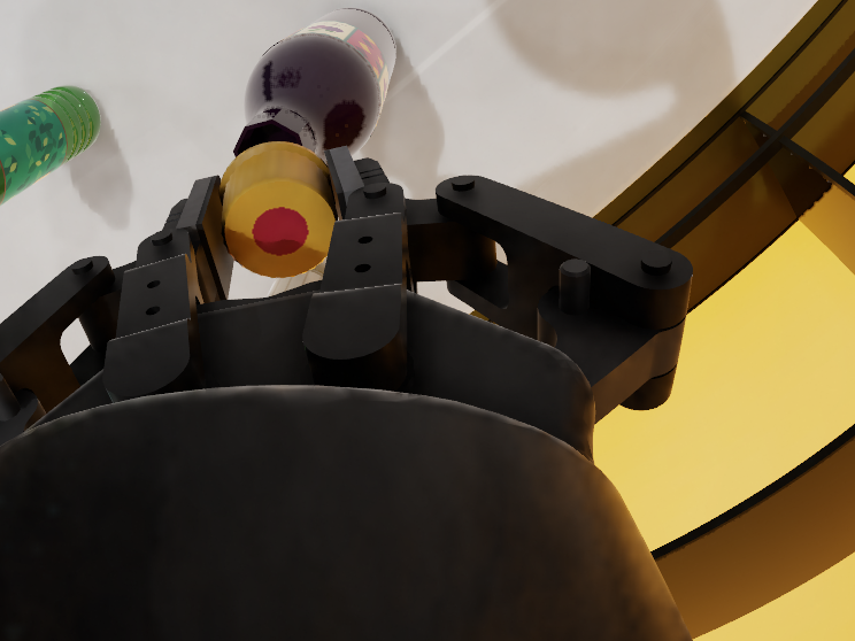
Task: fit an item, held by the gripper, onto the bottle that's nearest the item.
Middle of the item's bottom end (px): (277, 195)
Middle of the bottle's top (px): (269, 156)
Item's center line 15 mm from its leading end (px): (279, 222)
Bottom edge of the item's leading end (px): (277, 245)
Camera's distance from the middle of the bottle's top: 19.5 cm
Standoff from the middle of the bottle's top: 33.3 mm
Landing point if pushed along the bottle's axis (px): (303, 156)
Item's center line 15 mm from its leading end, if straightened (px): (262, 218)

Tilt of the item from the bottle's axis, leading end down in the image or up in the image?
Up

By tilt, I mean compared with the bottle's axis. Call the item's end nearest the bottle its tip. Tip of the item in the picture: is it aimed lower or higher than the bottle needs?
higher

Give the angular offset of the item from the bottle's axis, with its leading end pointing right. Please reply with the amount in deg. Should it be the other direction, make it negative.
-17.1

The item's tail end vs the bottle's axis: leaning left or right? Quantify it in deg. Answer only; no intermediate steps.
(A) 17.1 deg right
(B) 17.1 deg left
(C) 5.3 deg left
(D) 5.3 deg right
A

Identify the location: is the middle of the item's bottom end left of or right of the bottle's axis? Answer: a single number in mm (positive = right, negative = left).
11.5

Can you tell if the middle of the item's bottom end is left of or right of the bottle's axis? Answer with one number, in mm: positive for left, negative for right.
-11.5
